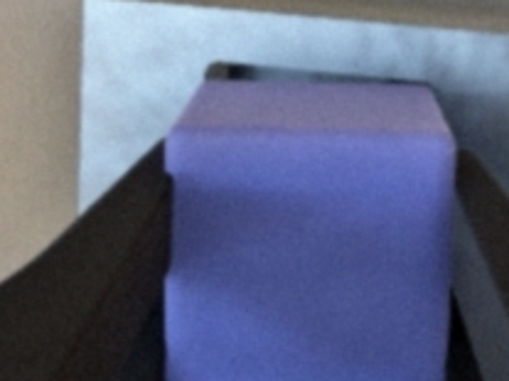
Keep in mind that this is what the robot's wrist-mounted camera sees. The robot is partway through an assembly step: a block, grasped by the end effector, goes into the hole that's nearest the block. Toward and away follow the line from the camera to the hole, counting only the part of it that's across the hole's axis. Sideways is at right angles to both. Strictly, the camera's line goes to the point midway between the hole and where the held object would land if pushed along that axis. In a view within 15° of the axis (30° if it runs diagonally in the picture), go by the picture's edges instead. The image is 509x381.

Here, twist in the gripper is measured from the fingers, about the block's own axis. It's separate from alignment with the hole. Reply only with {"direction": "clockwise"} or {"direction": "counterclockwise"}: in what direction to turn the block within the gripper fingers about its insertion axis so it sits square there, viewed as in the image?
{"direction": "clockwise"}

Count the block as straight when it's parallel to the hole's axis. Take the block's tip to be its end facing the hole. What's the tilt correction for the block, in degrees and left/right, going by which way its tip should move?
8° right

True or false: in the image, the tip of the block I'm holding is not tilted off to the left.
False

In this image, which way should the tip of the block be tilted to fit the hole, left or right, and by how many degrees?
Right, 8 degrees

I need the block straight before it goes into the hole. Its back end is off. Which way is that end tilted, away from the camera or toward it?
Toward the camera.

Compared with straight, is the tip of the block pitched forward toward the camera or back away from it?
The tip is pitched back away from the camera.

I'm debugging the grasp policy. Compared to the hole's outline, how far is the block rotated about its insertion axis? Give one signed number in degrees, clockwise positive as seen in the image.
-2°

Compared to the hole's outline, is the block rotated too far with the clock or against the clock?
against
